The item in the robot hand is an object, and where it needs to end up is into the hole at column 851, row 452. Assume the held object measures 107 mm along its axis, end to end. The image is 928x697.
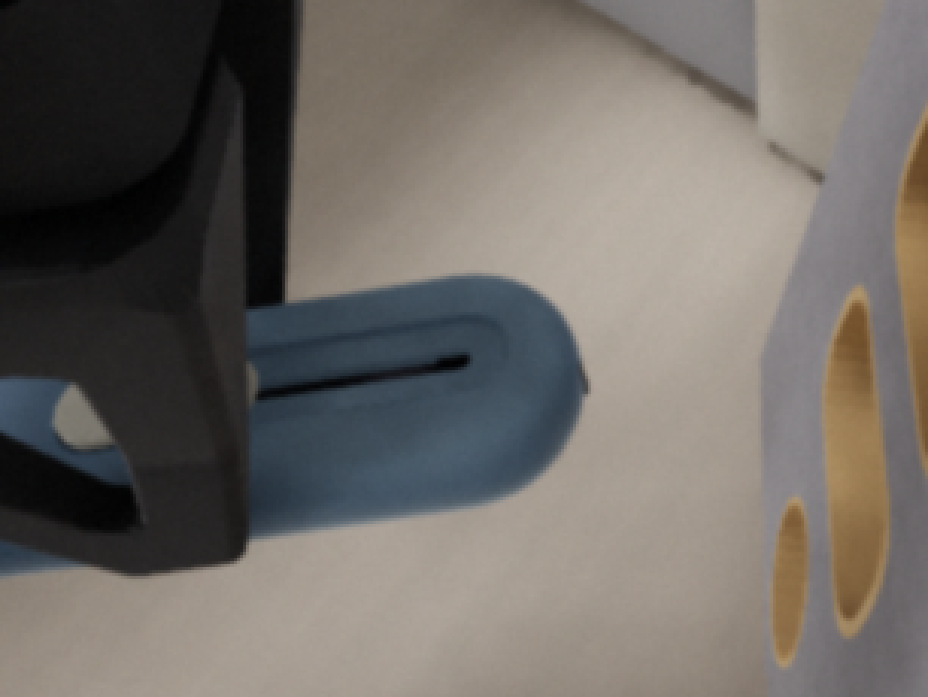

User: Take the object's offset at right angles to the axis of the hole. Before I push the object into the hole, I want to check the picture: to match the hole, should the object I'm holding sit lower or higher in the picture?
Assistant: lower

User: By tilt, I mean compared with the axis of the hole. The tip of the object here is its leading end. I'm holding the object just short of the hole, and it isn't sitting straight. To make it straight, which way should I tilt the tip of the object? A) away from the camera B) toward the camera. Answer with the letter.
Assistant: A

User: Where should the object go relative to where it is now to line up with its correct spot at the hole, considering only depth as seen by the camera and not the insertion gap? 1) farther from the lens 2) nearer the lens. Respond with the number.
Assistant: 2

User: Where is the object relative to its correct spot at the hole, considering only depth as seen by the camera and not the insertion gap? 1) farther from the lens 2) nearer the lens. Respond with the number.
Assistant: 1

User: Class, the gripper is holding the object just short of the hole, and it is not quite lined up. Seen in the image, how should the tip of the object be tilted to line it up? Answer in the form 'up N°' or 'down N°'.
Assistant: down 15°

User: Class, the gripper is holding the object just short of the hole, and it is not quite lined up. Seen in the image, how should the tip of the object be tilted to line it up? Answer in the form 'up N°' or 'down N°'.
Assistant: down 15°

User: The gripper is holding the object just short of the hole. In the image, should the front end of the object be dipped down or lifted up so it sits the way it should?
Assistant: down
